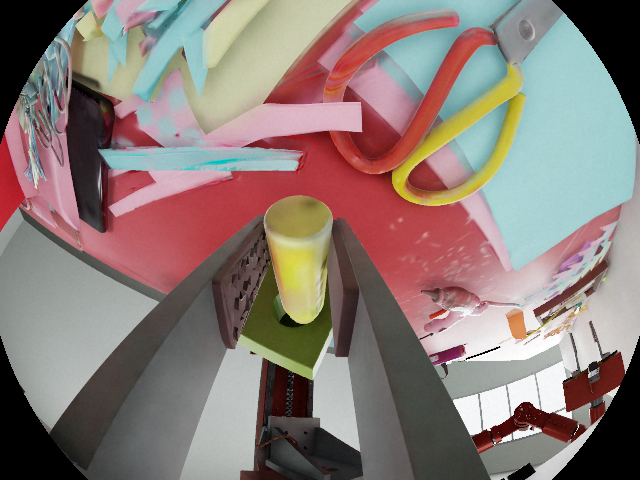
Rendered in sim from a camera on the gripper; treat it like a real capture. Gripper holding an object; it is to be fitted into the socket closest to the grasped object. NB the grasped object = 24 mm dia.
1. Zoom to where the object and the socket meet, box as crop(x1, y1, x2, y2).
crop(210, 210, 390, 390)
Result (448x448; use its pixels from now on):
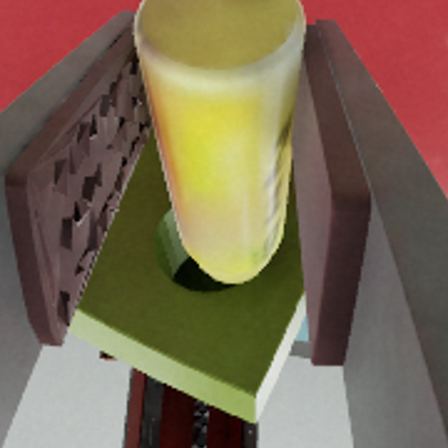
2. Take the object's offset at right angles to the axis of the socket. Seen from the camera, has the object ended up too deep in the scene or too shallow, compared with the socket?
Too shallow
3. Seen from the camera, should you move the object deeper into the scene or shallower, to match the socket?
Deeper
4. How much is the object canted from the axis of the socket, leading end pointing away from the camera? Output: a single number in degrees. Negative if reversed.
0
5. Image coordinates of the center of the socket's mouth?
(207, 241)
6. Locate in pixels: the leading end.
(233, 252)
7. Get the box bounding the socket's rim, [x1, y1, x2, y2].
[153, 194, 262, 292]
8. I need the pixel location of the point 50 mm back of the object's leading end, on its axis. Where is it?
(225, 143)
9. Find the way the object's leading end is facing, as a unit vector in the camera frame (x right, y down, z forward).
[-0.03, 0.65, 0.76]
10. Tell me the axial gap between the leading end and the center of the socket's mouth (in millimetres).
0.4 mm
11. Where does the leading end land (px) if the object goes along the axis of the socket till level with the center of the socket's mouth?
(233, 252)
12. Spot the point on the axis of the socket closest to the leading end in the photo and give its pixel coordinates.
(207, 241)
